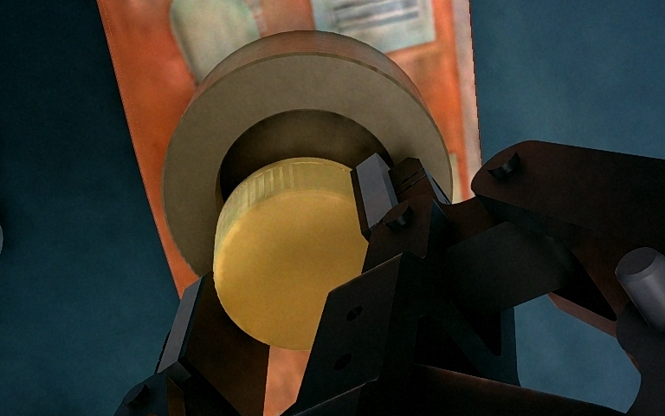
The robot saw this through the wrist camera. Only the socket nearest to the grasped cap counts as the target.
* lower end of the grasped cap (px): [304, 238]
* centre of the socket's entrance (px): [307, 198]
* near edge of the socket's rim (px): [309, 108]
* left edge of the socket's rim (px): [215, 196]
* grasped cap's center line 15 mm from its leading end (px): [308, 271]
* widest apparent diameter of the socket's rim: 184 px
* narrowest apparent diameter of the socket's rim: 170 px
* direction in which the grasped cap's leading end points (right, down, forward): [-0.09, -0.42, 0.90]
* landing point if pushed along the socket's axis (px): [304, 232]
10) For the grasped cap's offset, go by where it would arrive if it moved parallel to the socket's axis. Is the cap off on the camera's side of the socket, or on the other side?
the other side
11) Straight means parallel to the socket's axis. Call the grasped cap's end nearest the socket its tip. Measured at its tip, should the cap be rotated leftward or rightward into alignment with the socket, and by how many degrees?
Rightward, 4°
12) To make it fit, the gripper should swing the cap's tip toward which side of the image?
Right
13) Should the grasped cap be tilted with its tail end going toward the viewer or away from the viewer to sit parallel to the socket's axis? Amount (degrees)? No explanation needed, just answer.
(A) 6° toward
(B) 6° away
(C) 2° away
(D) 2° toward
D
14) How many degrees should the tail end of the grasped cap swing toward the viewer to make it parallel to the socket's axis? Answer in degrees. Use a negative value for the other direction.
2
